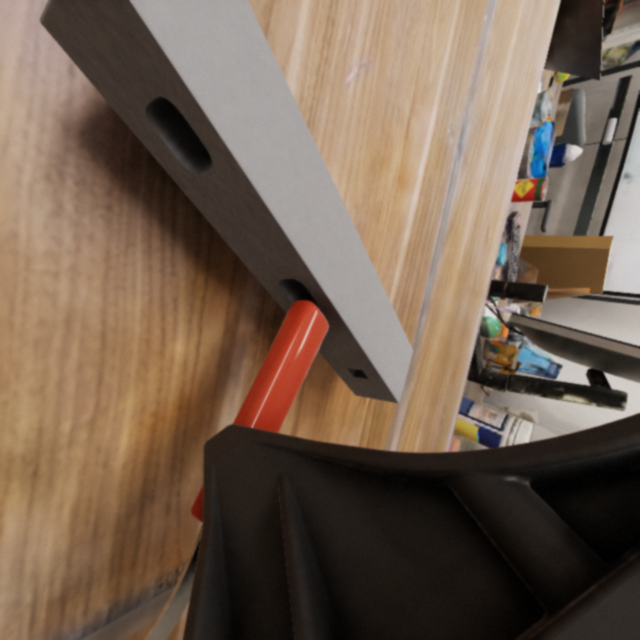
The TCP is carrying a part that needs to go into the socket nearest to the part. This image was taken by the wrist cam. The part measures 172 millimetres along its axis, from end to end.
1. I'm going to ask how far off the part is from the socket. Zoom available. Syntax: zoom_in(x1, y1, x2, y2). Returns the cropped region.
zoom_in(220, 230, 450, 460)
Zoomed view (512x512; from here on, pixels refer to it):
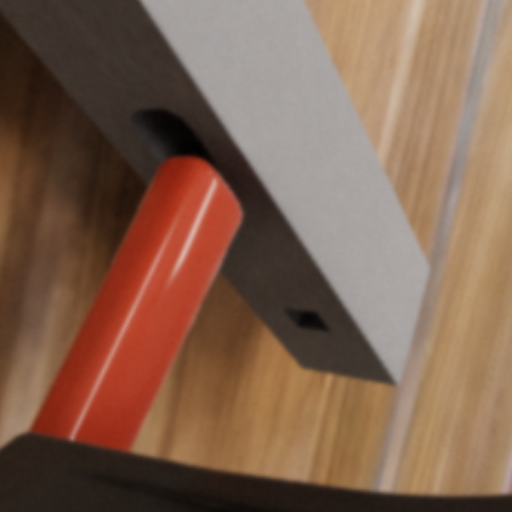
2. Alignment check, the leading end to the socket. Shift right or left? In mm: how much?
9 mm left
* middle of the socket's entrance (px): (174, 146)
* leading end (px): (207, 179)
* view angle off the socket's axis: 58°
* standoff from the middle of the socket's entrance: 4 mm
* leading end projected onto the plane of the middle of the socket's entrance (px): (215, 165)
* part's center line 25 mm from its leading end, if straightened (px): (156, 283)
